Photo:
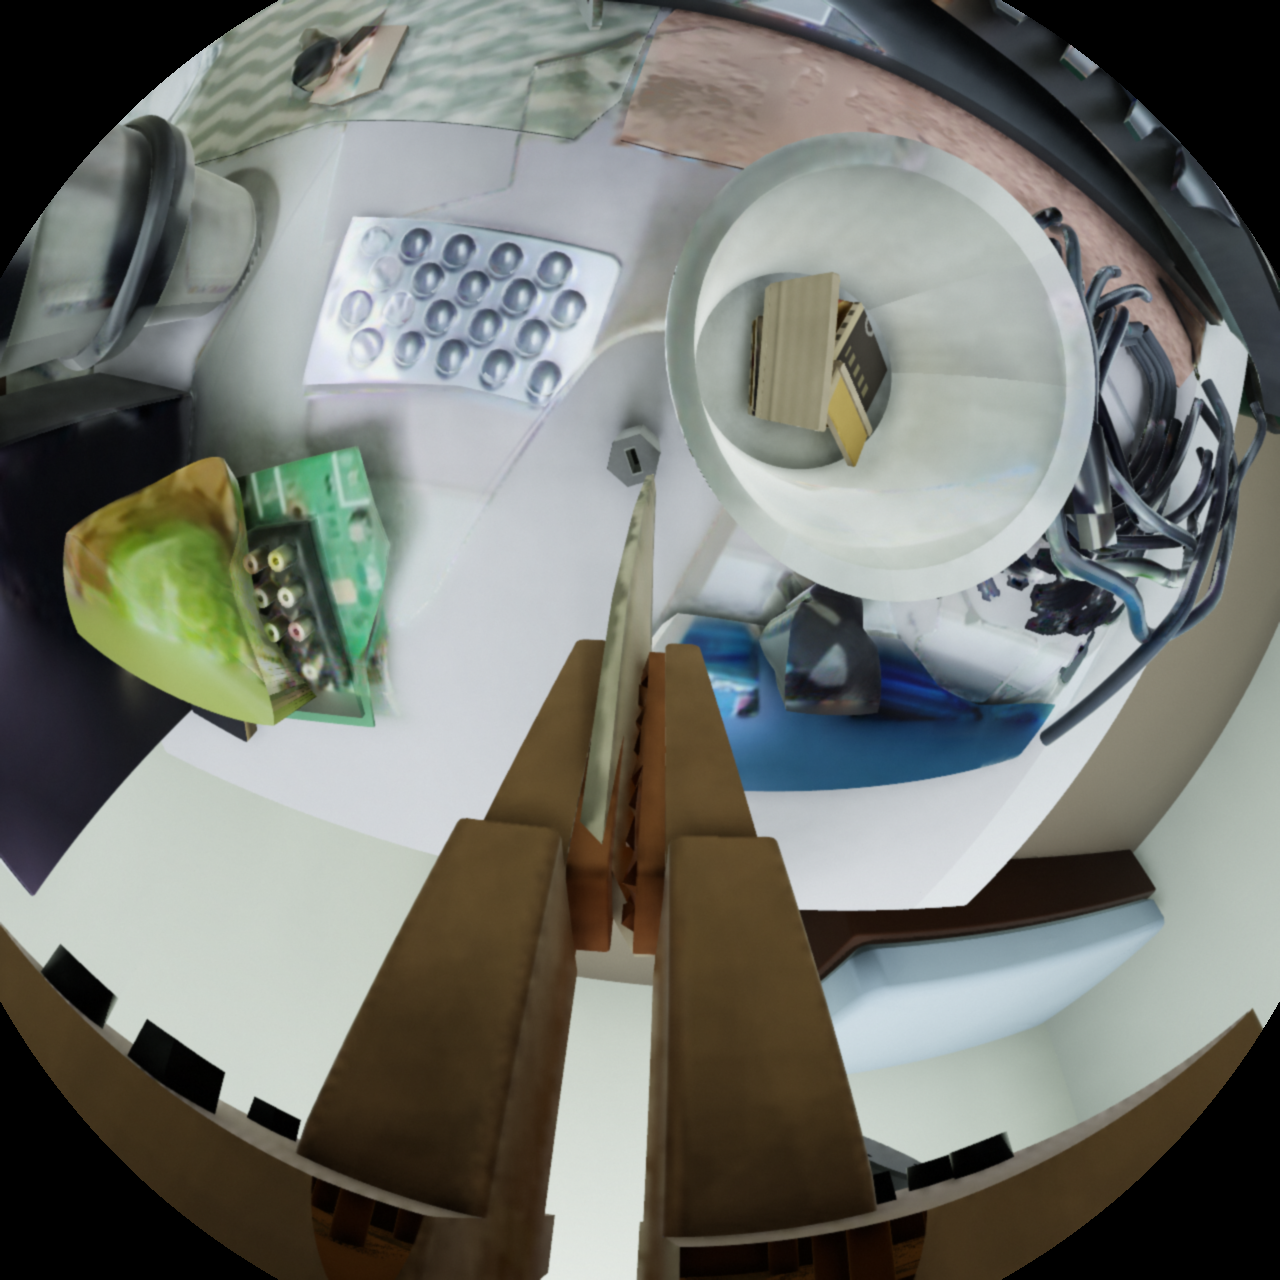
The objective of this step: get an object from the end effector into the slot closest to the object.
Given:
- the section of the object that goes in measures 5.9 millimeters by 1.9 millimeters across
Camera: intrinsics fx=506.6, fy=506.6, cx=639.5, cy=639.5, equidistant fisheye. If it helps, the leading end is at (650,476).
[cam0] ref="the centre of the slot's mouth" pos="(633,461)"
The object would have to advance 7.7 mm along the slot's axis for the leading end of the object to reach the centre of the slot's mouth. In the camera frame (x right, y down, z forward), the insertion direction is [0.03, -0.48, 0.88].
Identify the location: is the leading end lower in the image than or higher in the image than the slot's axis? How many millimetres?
Lower, 3.0 mm
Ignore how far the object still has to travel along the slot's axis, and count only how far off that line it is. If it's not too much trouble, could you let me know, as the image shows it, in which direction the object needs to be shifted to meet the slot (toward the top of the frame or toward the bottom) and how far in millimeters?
Toward the top of the frame, 3.0 mm
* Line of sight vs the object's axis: 18°
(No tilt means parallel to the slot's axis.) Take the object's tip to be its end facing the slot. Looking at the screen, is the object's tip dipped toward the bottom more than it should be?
No
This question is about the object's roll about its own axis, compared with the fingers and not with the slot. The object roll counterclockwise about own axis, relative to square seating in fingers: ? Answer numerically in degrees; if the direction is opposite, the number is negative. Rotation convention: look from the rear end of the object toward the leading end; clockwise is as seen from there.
14
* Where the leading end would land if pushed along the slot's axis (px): (650,472)
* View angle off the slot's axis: 9°
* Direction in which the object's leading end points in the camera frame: [0.05, -0.59, 0.81]
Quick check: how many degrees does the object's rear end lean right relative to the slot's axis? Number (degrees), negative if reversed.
-1
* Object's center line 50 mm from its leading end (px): (641,566)
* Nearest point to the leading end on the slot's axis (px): (632,465)
